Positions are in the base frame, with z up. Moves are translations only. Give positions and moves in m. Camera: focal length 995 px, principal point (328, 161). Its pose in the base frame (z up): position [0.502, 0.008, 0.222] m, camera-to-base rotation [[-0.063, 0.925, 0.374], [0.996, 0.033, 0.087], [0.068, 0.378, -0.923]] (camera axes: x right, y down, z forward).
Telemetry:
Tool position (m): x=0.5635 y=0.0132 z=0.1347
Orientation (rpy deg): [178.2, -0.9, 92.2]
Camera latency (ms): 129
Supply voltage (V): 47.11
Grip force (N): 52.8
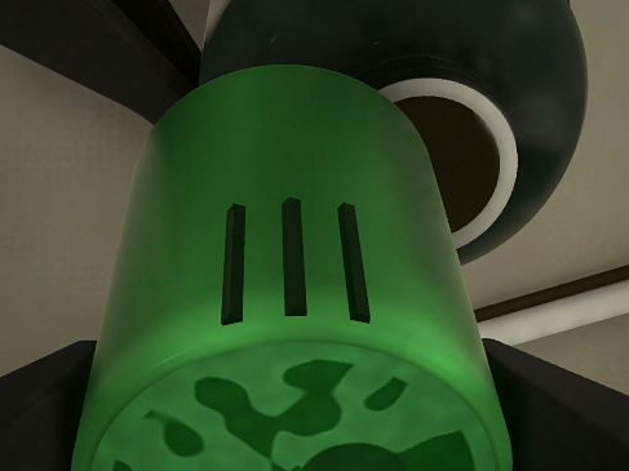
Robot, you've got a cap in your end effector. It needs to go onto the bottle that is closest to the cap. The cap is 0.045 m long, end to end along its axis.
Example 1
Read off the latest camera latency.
129 ms
